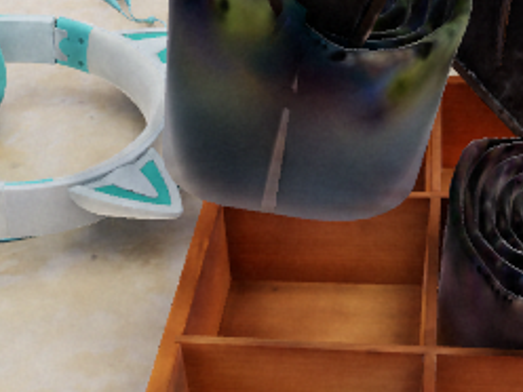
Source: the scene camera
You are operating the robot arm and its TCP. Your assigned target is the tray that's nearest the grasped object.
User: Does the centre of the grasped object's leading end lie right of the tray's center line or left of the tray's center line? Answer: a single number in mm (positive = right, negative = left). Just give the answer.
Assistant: -4.9
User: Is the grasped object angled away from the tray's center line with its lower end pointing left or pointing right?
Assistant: left
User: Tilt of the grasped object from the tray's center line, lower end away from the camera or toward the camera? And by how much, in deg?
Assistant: 4.3 degrees away
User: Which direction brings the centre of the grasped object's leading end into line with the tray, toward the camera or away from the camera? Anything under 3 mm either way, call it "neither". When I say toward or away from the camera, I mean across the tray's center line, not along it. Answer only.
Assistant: neither
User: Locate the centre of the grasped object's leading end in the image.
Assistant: [292, 138]
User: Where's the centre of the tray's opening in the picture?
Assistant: [311, 263]
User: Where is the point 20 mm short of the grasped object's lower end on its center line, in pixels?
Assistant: [302, 84]
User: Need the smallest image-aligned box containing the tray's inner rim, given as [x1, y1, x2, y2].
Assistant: [181, 196, 430, 347]
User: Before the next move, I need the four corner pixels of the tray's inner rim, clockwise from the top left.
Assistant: [220, 196], [430, 197], [426, 347], [181, 336]
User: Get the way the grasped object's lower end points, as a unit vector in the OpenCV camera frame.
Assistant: [-0.02, 0.62, 0.79]
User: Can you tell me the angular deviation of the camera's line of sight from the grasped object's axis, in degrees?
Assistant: 53.9
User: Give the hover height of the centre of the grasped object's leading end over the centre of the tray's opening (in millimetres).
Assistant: 53.3
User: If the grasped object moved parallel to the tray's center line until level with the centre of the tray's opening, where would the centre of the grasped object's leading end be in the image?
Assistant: [298, 265]
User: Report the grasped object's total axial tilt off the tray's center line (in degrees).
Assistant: 11.4
